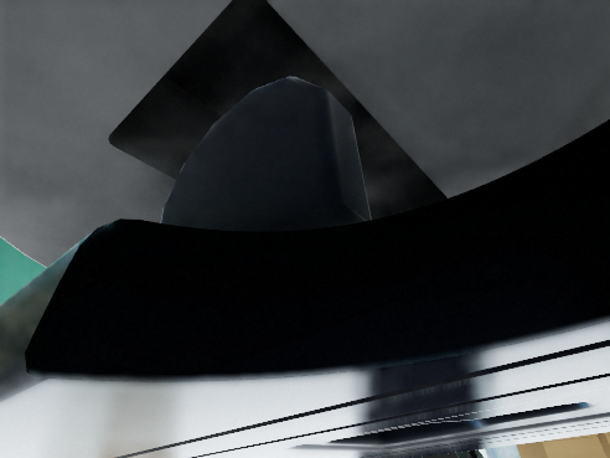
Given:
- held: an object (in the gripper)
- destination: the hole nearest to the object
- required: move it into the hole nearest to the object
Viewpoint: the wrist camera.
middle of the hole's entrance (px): (356, 214)
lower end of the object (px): (388, 228)
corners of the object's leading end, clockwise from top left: (202, 128), (265, 72), (485, 279), (441, 295)
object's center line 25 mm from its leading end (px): (428, 397)
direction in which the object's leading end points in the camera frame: [-0.08, -0.83, 0.55]
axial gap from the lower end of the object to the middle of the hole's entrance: 2.5 mm
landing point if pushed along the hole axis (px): (385, 215)
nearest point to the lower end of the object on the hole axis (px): (358, 227)
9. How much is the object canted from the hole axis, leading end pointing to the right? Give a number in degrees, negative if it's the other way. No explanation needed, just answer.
0
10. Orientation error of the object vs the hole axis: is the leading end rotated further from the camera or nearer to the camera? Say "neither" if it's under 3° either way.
neither
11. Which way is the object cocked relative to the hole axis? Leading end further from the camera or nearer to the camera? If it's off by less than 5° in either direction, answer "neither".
neither
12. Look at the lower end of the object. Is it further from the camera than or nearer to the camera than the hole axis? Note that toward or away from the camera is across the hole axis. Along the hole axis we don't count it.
further
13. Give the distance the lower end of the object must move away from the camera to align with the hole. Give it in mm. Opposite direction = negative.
-1.9
